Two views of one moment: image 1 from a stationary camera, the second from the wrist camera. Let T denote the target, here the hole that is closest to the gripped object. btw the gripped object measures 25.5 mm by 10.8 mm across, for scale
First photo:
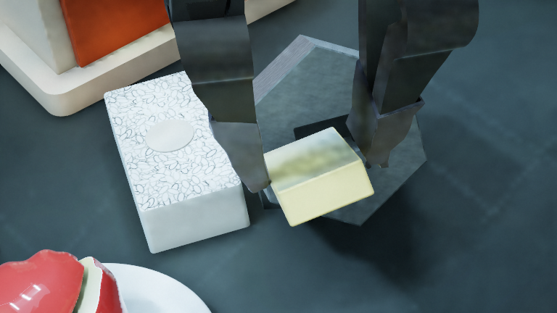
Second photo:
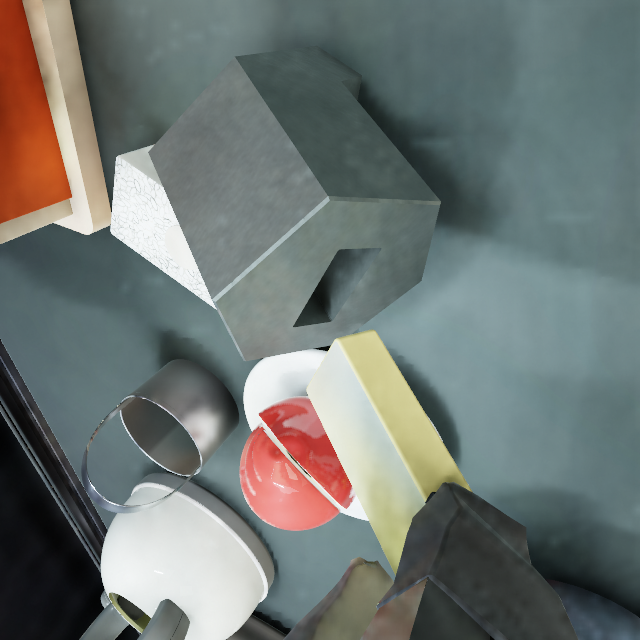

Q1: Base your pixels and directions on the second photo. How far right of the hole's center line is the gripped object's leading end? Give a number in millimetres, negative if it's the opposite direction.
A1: -8.0

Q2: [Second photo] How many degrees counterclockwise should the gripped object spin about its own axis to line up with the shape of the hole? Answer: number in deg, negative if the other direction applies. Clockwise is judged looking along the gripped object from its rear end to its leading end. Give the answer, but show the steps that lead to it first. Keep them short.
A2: Across its leading end, its midline runs from (318,365) to (354,354)
Matched to the hole, that would run from (319,363) to (353,356)
So it's rolled about 7° counterclockwise
Answer: -7

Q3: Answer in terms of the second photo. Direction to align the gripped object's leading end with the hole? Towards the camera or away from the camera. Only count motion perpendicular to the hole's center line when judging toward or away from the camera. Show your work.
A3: Leading end at (337,359), hole at (334,289)
Gap along the axis ≈ 11.4 mm
Pushed straight in, it lands at (317,323)
Its miss has a component of 21.0 px away from the camera
Scale that way ≈ 1.86 px/mm
Offset = 21.0 / 1.86 = 11.3 mm
Answer: Towards

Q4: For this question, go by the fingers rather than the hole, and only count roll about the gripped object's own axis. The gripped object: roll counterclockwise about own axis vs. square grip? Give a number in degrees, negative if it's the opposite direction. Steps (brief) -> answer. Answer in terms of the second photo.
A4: Across its leading end, its midline runs from (318,365) to (354,354)
Square in the fingers, that would run from (320,362) to (352,357)
So it's rolled about 14° counterclockwise
Answer: 14

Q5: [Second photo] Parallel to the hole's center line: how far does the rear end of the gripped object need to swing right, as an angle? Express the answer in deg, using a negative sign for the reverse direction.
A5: 1
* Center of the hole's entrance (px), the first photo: (338,136)
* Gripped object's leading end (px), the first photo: (302,156)
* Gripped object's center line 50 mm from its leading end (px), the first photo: (317,179)
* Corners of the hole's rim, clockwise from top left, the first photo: (292,128), (373,107), (382,144), (302,165)
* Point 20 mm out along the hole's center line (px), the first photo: (345,144)
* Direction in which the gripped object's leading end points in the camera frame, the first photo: [-0.08, -0.14, 0.99]
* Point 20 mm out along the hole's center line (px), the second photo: (376,358)
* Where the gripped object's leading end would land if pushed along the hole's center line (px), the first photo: (298,151)

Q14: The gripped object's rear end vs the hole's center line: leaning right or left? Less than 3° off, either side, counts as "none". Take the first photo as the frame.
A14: none
